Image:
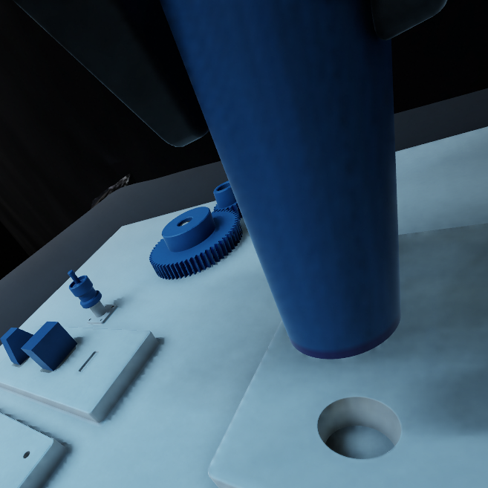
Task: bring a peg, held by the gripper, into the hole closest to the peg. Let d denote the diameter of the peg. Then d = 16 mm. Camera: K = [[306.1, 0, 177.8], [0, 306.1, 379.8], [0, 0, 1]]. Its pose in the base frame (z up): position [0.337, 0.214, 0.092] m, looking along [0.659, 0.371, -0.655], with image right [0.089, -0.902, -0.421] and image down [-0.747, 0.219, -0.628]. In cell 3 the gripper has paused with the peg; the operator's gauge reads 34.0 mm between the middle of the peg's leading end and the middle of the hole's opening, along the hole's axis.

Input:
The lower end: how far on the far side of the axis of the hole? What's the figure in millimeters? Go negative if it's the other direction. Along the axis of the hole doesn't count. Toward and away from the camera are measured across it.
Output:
-1.6
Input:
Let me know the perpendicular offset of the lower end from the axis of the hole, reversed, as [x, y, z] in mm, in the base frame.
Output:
[1.4, -1.6, 0.0]
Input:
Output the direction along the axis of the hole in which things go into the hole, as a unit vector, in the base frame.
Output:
[0.00, 0.00, -1.00]
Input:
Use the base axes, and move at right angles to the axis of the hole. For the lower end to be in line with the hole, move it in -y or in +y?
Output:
-y
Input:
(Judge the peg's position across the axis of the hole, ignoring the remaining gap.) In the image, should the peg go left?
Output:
No
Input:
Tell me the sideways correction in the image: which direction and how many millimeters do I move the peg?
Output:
Right, 1.3 mm
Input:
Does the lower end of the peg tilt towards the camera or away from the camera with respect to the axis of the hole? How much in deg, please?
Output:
away, 2 degrees
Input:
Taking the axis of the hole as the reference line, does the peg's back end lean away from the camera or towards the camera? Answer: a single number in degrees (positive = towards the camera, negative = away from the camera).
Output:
2
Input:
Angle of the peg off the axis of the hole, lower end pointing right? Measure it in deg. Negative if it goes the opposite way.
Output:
4
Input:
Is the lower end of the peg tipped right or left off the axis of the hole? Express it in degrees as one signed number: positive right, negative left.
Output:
4
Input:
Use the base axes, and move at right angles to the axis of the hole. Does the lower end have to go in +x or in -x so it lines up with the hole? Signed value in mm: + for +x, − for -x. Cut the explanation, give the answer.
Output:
1.4
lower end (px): [340, 322]
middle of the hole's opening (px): [356, 425]
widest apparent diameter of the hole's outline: 83 px
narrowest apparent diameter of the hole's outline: 61 px
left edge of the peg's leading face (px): [288, 332]
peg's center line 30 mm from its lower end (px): [293, 108]
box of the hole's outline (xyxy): [318, 396, 400, 458]
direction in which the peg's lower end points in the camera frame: [0.49, 0.59, 0.64]
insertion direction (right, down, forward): [0.42, 0.63, 0.65]
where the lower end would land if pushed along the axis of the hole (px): [350, 431]
